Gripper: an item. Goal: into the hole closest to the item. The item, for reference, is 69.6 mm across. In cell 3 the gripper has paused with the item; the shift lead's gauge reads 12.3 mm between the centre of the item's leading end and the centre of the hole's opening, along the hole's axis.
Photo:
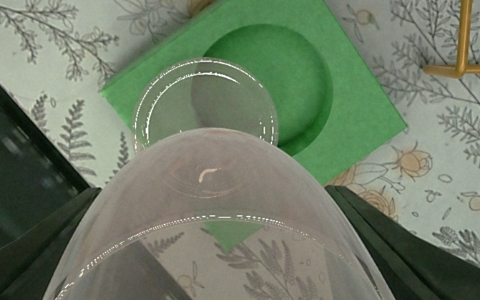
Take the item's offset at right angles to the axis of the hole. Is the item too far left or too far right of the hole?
left

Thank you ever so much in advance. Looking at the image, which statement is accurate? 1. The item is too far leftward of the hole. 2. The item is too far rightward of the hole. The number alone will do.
1

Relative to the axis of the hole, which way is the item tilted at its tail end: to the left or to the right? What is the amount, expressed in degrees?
1° left

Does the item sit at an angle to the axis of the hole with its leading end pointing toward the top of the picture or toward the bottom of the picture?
Down

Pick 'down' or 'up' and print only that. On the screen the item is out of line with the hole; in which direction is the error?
down

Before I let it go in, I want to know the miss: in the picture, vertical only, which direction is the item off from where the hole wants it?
Down

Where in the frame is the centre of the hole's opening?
(262, 95)

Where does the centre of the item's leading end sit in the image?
(205, 130)

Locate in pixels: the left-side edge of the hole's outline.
(190, 96)

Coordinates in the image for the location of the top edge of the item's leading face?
(204, 57)

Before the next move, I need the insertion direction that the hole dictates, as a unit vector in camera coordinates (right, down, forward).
[-0.07, -0.18, 0.98]

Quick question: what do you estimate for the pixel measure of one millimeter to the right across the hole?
2.0

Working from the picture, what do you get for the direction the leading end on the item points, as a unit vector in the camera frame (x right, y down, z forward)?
[-0.05, -0.07, 1.00]

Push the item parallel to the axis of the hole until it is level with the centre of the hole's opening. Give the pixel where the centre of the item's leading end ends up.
(204, 123)
